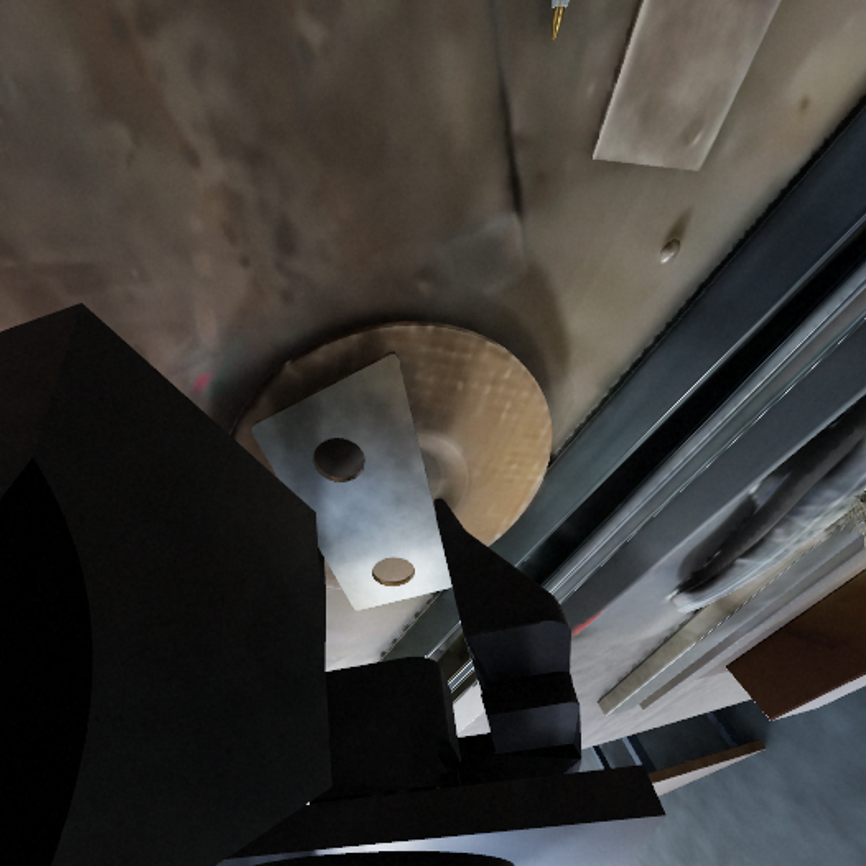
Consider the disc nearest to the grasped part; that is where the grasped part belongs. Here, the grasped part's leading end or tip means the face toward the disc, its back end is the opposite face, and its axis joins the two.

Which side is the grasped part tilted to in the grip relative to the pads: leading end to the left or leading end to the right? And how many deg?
Can't tell exactly from this view: probably between 30° left and 21° right. I'd look again from closer, or from another side.

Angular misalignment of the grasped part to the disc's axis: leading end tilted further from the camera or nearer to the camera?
Further

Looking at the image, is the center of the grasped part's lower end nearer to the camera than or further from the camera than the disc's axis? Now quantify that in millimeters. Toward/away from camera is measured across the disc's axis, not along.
Nearer, 12.3 mm

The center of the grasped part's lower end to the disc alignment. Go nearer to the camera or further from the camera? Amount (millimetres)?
Further, 12.3 mm

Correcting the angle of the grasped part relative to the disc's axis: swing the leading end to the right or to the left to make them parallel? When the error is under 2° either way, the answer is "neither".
Left

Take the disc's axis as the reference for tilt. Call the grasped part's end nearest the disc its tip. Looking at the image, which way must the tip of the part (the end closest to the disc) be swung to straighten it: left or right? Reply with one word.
left

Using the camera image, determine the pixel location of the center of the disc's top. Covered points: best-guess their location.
(398, 494)

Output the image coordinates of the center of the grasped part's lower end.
(371, 508)

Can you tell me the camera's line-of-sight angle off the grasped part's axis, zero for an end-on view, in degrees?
39°

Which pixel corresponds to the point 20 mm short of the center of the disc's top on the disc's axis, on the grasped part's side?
(409, 527)

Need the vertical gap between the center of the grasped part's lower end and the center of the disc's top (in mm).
15.6 mm

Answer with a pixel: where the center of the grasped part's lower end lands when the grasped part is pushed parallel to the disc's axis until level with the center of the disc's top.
(364, 482)

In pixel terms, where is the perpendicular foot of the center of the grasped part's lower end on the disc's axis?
(407, 519)
